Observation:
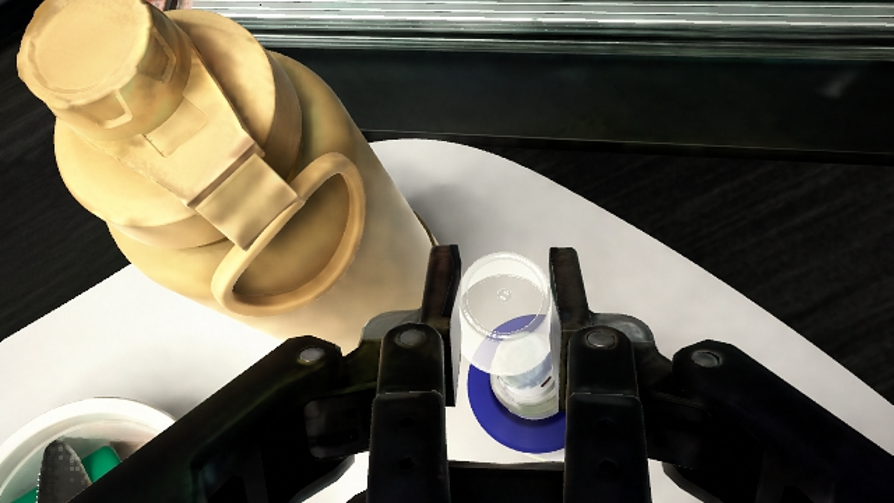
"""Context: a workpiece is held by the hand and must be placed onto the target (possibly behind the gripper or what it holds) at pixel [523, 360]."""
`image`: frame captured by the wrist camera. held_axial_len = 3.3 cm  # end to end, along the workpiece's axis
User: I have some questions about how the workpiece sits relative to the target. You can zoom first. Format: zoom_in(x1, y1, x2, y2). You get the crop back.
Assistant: zoom_in(420, 200, 620, 400)
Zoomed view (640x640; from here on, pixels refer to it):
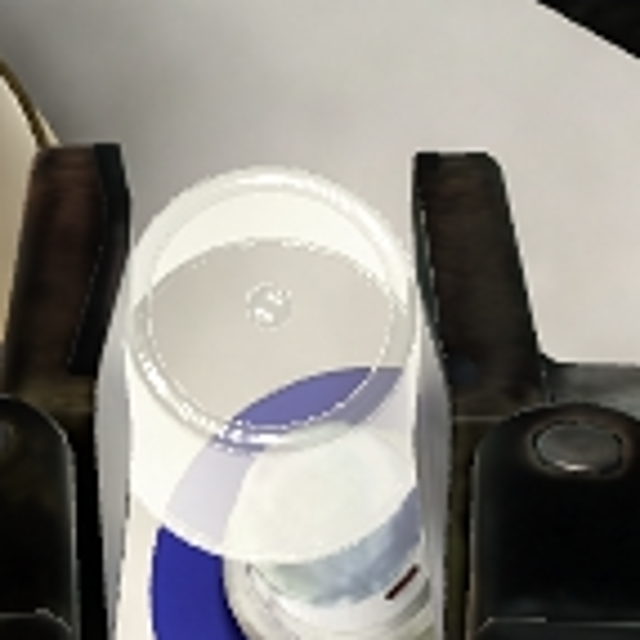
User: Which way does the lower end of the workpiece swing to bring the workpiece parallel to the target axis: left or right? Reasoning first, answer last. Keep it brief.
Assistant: Lower end at [270, 398]
30 mm back along its center line: [269, 314]
If it were straight, that would be at [224, 315]
The difference has a component of 43.9 px right
At about 14.07 px/mm, that's 43.9 / 14.07 = 3.1 mm
Its top leans asin(3.1 / 30) = 6° that way, so its lower end points left
=> right
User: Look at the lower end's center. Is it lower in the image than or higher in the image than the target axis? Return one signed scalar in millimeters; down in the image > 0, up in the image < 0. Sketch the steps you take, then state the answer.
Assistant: Lower end at [270, 398], target at [329, 513]
Gap along the axis ≈ 29.6 mm
Pushed straight on, it lands at [304, 460]
Its miss has a component of 54.2 px up in the image
Scale that way ≈ 10.65 px/mm
Offset = 54.2 / 10.65 = 5.1 mm
=> -5.1
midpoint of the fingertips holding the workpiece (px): [268, 255]
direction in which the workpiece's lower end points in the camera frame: [0.08, 0.29, 0.96]
